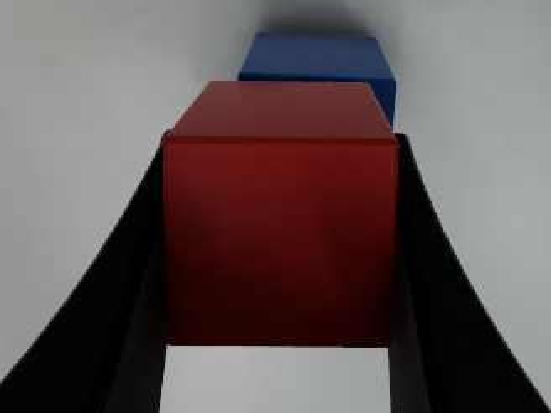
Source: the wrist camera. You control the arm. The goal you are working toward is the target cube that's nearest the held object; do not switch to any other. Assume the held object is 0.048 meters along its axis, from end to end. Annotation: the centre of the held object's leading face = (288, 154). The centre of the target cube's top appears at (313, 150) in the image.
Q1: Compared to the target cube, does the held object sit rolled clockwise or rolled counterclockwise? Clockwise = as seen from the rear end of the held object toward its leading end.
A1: counterclockwise

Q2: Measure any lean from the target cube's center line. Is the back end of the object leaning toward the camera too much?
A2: Yes

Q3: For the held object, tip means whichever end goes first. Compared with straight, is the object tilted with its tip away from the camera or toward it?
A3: It's tilted with its tip away from the camera.

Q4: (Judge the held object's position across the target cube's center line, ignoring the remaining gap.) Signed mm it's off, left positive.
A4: 8 mm

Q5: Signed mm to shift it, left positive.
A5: -8 mm
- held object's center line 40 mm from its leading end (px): (281, 225)
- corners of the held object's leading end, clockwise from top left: (208, 79), (369, 81), (364, 226), (209, 225)
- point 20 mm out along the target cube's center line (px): (313, 187)
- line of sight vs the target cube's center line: 29 degrees
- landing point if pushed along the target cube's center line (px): (288, 148)
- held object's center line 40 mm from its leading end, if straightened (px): (279, 245)
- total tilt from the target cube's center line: 7 degrees
